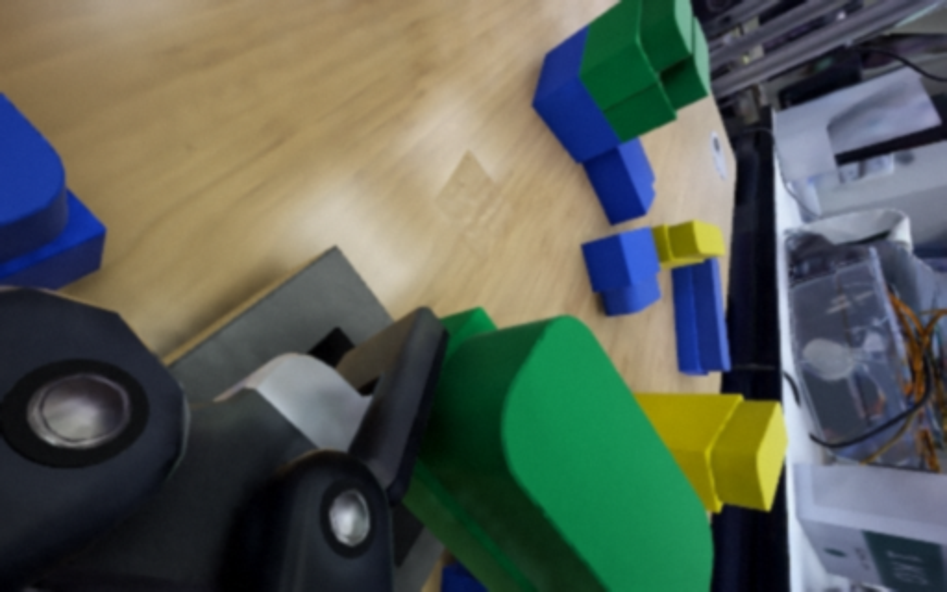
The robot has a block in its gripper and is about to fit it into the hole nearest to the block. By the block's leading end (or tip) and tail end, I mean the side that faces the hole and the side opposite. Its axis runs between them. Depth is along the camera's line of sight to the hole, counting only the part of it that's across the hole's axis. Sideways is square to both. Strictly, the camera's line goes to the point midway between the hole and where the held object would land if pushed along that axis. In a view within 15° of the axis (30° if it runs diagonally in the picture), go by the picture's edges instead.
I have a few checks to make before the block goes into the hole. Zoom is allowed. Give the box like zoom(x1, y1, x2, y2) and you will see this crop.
zoom(50, 2, 640, 592)
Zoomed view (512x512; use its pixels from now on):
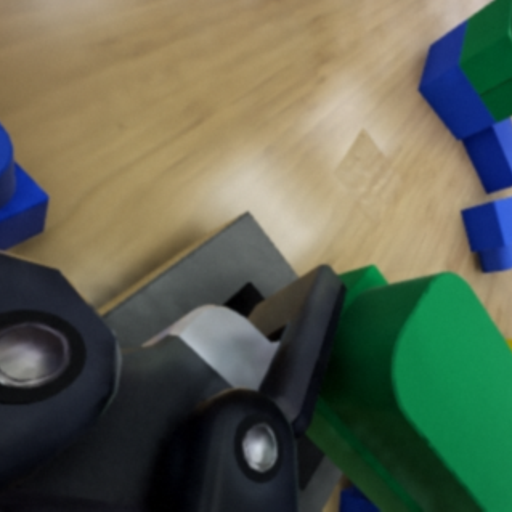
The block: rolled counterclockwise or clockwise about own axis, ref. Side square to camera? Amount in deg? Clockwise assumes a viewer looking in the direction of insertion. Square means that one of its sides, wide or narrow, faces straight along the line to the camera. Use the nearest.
31° clockwise
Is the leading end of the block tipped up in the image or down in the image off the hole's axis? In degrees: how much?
1° down
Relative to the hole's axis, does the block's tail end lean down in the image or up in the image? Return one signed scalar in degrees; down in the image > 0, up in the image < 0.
-1
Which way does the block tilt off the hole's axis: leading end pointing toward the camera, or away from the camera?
Away
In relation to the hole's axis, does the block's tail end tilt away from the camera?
No
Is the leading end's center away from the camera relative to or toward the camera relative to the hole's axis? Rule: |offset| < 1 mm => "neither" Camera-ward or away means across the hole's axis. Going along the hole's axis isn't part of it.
Away
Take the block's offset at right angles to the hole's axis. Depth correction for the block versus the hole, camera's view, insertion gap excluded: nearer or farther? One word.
nearer
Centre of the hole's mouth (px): (276,386)
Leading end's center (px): (364,403)
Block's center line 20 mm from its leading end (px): (422,412)
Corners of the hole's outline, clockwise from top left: (162,359), (249,280), (354,405), (302,492)
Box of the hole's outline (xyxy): [162, 280, 354, 492]
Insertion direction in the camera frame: [-0.70, 0.16, 0.70]
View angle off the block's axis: 40°
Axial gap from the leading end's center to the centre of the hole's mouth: 36.4 mm
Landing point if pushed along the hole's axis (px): (290,388)
